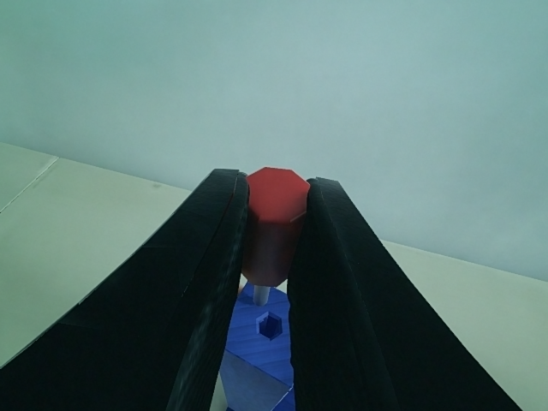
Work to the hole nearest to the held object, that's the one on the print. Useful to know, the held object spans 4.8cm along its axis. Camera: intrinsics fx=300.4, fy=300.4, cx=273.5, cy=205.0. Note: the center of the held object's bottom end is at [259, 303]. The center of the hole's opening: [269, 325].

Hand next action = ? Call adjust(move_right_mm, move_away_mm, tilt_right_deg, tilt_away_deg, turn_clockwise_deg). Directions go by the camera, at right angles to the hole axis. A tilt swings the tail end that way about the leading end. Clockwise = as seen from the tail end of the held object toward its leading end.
adjust(4.0, -5.3, 0, -2, 0)
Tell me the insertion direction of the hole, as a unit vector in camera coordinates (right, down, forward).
[-0.09, 0.62, 0.78]
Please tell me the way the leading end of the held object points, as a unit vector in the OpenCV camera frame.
[-0.10, 0.64, 0.76]
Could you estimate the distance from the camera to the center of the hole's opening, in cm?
9.1 cm
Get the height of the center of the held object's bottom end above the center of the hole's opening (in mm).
1.1 mm
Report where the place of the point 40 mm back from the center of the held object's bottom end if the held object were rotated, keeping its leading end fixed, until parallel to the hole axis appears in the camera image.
[271, 223]
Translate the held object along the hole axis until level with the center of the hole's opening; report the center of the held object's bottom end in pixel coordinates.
[259, 304]
